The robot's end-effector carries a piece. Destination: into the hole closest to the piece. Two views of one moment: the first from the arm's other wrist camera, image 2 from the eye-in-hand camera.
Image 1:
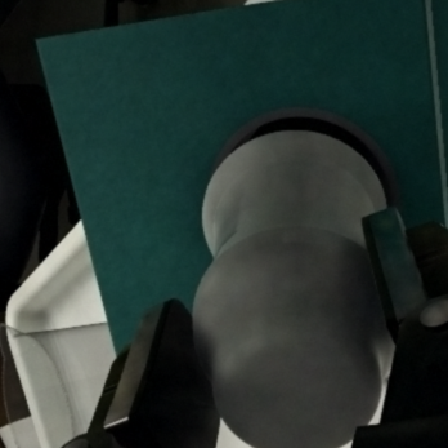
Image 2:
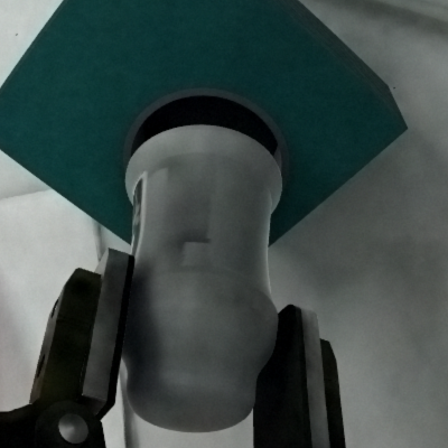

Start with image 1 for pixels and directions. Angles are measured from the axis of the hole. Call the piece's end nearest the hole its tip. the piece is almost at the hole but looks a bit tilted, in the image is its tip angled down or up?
its tip is angled up.
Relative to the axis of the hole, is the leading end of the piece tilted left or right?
Left
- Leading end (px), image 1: (294, 217)
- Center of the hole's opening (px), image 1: (302, 206)
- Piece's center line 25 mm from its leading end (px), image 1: (295, 266)
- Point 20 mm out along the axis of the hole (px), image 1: (285, 231)
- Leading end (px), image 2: (203, 182)
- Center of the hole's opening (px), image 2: (205, 165)
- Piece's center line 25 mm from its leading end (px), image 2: (199, 251)
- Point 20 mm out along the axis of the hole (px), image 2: (199, 202)
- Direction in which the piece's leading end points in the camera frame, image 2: [0.03, -0.70, 0.72]
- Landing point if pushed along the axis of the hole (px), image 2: (206, 165)
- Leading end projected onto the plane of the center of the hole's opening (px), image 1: (302, 205)
